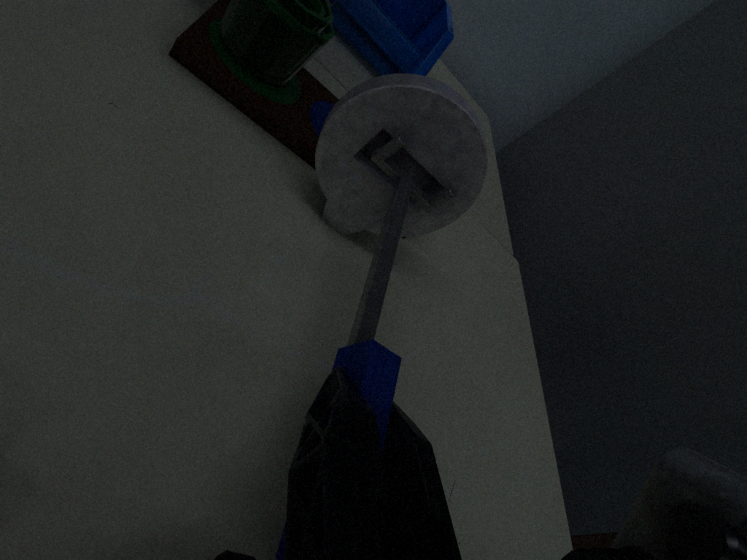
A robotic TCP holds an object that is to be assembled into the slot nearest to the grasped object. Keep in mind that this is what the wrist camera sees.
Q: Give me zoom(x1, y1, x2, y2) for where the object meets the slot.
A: zoom(190, 0, 620, 430)
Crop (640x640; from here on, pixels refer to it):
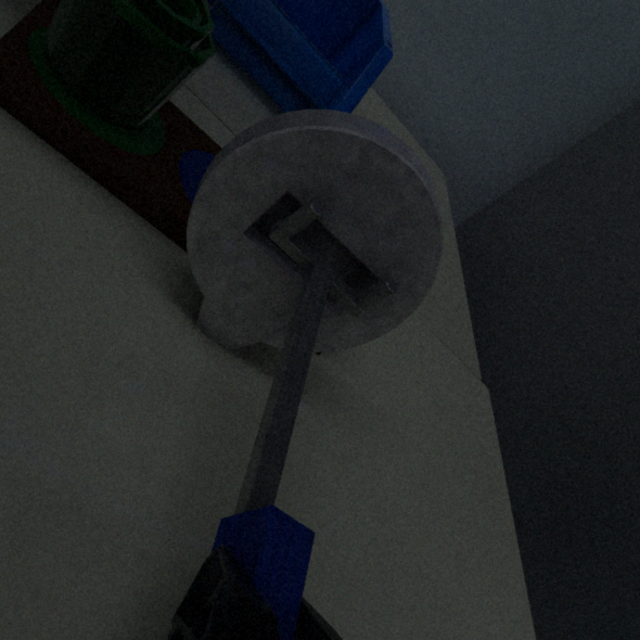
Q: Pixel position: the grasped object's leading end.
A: (336, 255)
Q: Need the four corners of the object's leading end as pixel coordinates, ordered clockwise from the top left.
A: (271, 225), (313, 195), (398, 284), (355, 306)
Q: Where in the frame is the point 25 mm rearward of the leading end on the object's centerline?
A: (323, 304)
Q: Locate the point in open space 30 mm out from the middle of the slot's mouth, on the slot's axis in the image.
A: (309, 306)
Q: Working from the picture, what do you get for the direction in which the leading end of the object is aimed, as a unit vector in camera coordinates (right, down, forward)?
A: [0.22, -0.80, 0.56]
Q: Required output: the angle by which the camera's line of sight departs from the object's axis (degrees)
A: 40
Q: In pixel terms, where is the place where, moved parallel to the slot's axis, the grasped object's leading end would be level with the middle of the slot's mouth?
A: (336, 244)
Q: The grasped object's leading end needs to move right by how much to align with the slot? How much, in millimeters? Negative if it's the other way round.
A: -9
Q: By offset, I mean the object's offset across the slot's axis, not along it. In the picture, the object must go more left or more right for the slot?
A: More left
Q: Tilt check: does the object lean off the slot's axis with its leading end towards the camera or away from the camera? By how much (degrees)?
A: 7° towards
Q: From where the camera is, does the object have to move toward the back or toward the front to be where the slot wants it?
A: back
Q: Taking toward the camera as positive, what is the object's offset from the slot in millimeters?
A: 5 mm
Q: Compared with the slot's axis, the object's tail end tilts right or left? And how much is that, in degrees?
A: 8° left
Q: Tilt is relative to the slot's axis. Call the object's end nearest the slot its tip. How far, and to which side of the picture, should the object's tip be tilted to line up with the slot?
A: 8° to the left
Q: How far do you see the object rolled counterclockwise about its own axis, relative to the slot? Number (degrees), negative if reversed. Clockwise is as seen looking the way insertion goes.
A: -1
